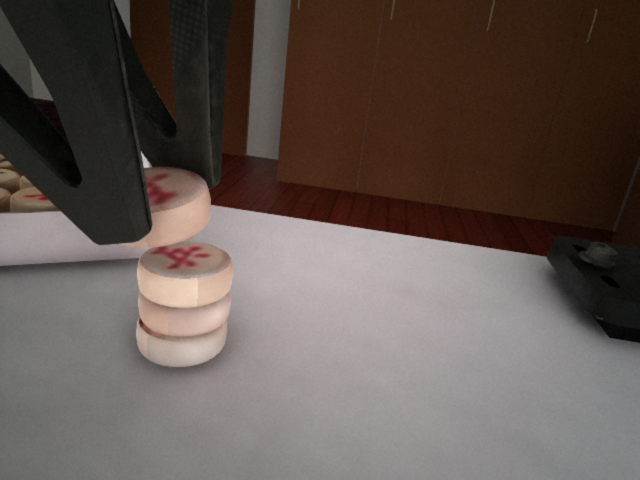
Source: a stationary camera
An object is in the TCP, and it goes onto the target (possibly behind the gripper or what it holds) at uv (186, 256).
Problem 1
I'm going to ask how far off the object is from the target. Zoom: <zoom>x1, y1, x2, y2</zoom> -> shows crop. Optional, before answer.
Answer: <zoom>0, 110, 330, 440</zoom>
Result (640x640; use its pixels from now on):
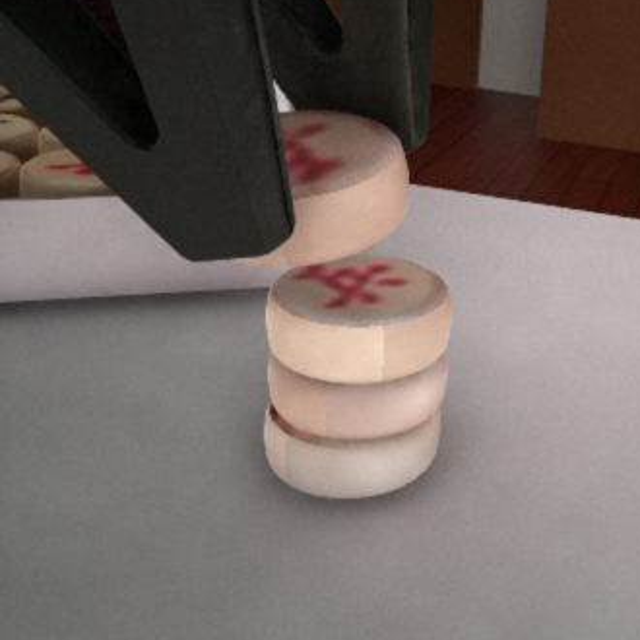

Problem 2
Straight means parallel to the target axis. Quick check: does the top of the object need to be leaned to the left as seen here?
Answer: No.

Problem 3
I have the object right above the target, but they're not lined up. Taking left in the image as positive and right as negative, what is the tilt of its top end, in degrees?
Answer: 7°

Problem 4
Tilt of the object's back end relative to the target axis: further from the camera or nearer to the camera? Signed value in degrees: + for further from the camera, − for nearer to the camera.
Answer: -8

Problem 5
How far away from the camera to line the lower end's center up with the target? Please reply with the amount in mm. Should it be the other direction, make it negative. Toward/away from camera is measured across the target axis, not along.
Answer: 12.4

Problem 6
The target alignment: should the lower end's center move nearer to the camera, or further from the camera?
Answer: Further
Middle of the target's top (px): (361, 284)
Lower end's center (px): (306, 218)
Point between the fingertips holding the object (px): (322, 196)
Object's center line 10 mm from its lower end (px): (293, 147)
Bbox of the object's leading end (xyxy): [197, 172, 409, 273]
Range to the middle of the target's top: 14.6 cm
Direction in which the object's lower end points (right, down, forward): [-0.02, 0.85, 0.53]
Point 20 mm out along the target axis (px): (363, 155)
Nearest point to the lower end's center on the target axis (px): (362, 187)
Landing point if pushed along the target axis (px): (307, 323)
